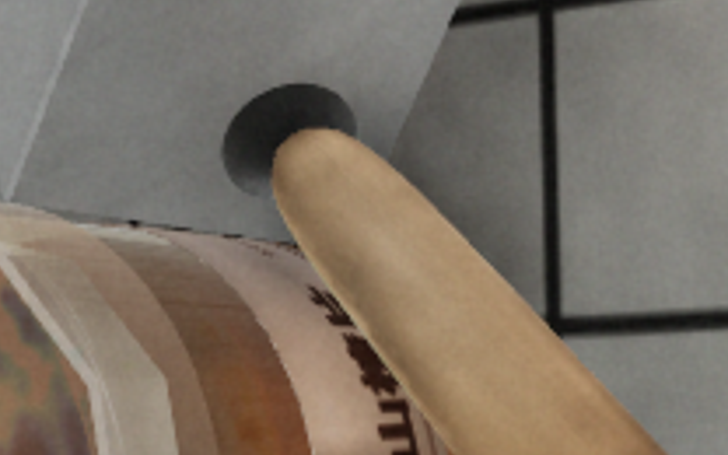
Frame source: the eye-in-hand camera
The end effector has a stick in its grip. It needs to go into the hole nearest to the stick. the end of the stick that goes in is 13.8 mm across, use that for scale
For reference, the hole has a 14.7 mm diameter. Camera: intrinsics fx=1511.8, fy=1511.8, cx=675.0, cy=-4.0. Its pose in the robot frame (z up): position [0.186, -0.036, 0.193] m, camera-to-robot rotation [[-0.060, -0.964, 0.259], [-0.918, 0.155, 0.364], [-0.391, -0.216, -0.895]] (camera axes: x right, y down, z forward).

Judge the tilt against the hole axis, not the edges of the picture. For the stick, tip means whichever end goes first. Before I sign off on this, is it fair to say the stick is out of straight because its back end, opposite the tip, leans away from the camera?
Yes

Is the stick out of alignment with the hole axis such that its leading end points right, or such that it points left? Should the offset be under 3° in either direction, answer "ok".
left

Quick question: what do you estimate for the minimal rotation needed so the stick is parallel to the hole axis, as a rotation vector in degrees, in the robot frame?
[-14, 15, 0]

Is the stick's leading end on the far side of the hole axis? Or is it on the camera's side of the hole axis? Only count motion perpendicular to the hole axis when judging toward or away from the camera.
camera's side

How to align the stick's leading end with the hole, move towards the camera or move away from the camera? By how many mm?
away, 1 mm

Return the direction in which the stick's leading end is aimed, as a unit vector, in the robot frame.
[0.71, 0.70, -0.09]

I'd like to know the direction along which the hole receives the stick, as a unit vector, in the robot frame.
[0.64, 0.64, -0.43]

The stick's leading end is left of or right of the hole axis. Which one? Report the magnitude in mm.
0 mm

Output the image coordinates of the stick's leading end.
(299, 150)

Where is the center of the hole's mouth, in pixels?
(290, 142)

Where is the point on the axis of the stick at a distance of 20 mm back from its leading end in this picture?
(403, 273)

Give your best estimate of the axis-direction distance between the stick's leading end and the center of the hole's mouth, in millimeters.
3 mm

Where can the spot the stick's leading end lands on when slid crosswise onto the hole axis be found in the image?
(298, 158)

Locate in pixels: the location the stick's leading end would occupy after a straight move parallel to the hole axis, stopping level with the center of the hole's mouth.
(291, 135)
